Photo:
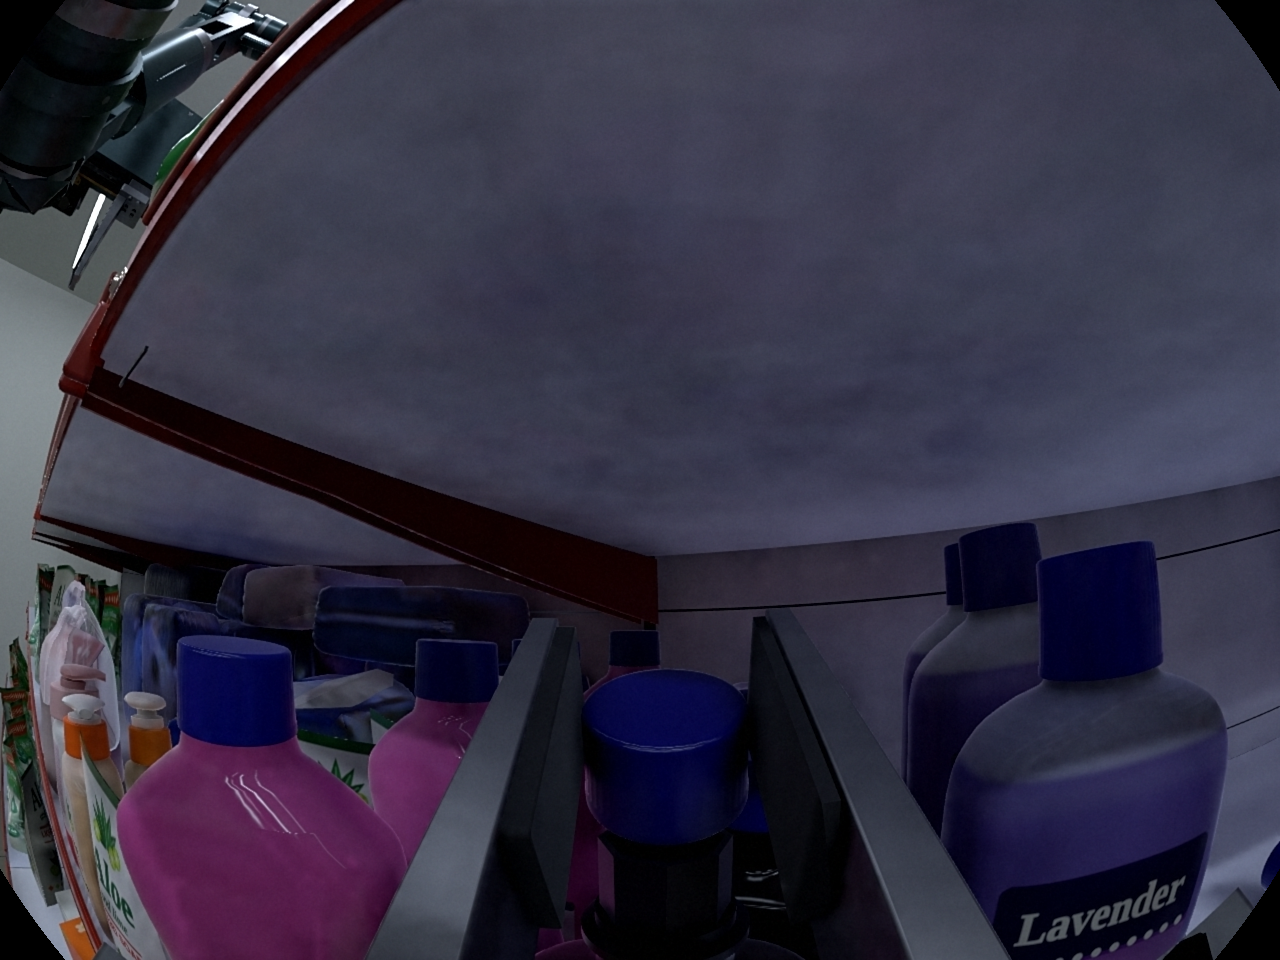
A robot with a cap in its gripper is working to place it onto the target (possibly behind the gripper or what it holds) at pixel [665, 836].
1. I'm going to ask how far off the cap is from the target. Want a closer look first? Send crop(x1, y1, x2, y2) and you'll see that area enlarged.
crop(560, 670, 830, 940)
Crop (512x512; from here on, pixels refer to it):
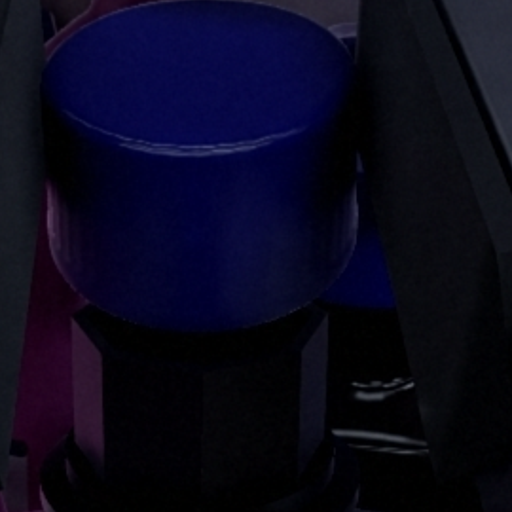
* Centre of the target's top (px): (200, 316)
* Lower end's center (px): (203, 229)
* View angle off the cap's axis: 49°
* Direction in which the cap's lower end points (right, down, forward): [0.04, 0.99, 0.10]
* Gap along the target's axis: 7.6 mm
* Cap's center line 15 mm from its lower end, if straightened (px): (202, 78)
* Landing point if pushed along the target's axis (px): (203, 299)
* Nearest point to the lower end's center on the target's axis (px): (200, 243)
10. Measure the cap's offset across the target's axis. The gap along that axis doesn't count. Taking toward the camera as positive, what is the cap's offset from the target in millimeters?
-4.2 mm
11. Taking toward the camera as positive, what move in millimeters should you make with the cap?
4.2 mm
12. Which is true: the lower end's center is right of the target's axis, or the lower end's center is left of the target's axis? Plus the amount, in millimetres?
Right, 0.2 mm
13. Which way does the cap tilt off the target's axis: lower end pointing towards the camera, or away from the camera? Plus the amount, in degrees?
Away, 21°
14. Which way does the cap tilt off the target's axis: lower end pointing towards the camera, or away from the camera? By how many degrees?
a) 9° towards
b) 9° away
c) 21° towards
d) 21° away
d
